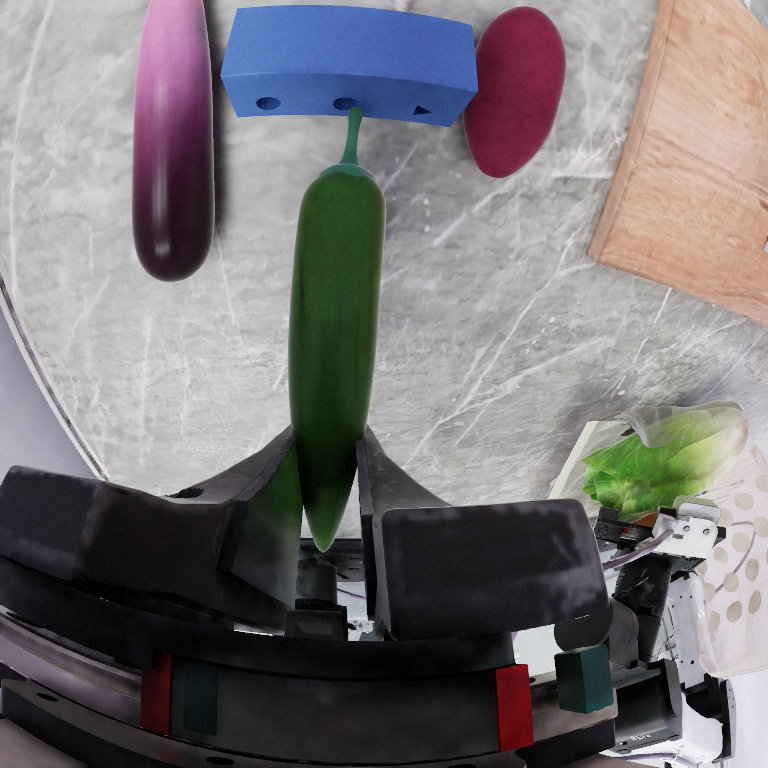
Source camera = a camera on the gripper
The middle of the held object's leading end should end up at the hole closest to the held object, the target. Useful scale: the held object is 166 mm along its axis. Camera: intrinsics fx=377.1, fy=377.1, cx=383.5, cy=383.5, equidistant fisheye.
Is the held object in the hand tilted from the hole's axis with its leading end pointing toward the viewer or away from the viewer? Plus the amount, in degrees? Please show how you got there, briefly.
If it were straight, the held object would be seen about 59° from end-on
It's seen about 59° from end-on
Its tail end leans 59 - 59 = 0°
So: 0°
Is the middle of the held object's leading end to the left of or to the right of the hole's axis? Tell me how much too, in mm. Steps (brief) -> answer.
Leading end at (356, 109), hole at (345, 104)
Gap along the axis ≈ 2.0 mm
Pushed straight in, it lands at (356, 105)
Its miss has a component of 11.3 px to the right
Scale that way ≈ 2.96 px/mm
Offset = 11.3 / 2.96 = 3.8 mm
So: 3.8 mm right
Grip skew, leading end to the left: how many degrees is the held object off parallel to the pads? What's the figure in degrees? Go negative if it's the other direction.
-4
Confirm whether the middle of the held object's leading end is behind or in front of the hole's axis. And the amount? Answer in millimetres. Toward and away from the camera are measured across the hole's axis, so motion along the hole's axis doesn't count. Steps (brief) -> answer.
Leading end at (356, 109), hole at (345, 104)
Gap along the axis ≈ 2.0 mm
Pushed straight in, it lands at (356, 105)
Its miss has a component of 0.6 px away from the viewer
Scale that way ≈ 1.43 px/mm
Offset = 0.6 / 1.43 = 0.4 mm
So: 0.4 mm behind
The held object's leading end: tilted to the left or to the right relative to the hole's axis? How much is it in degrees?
3° right
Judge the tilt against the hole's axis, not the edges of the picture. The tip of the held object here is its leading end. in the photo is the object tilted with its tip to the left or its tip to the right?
right
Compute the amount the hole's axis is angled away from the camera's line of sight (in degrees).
58
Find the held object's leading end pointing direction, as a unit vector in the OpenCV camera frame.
[0.08, -0.98, -0.18]
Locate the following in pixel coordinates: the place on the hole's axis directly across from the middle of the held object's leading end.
(344, 108)
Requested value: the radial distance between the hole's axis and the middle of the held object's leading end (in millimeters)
3.8
